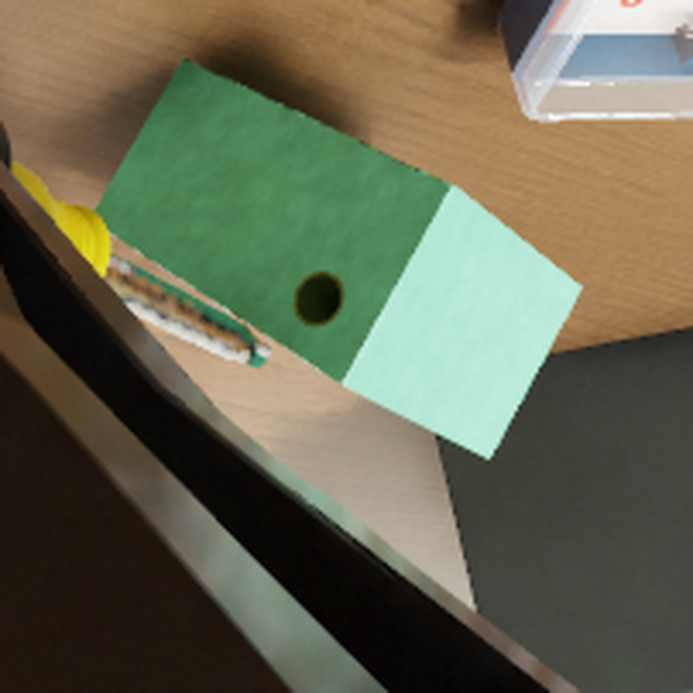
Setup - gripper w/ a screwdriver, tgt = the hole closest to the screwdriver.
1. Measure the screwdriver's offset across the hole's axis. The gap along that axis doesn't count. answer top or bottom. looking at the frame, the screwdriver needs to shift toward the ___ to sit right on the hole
top

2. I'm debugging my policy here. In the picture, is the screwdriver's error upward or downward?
Downward

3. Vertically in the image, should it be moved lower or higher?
Higher

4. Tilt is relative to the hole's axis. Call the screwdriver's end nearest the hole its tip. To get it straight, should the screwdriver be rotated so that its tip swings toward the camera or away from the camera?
Toward the camera
